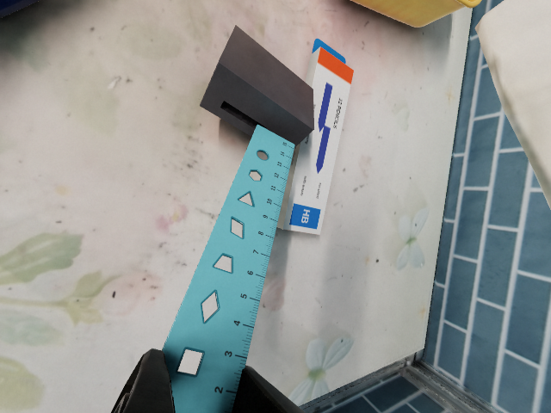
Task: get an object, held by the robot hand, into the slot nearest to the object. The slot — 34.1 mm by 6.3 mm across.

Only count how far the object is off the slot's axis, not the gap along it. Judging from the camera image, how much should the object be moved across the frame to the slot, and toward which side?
23.8 mm toward the left
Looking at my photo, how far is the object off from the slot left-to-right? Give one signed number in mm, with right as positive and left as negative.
+23.8 mm
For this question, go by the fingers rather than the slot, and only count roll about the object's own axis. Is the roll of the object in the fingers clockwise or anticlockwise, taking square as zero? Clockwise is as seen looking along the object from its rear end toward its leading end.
Anticlockwise
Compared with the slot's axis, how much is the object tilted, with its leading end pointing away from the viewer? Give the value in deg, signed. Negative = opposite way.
+2
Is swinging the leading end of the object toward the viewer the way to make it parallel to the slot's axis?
Yes
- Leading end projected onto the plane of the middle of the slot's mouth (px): (277, 125)
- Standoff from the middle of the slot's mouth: 11.0 mm
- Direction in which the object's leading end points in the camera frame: [0.19, -0.80, 0.57]
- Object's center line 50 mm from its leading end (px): (259, 189)
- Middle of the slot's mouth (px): (244, 118)
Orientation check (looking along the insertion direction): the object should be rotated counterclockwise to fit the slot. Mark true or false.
False
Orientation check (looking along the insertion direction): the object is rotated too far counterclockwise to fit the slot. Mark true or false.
True
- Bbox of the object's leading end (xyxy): [256, 123, 295, 146]
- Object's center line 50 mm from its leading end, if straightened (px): (269, 193)
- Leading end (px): (276, 135)
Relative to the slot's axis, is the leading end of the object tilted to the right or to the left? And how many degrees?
Right, 7°
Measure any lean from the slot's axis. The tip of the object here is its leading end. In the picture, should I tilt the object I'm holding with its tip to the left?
Yes
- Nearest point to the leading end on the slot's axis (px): (241, 128)
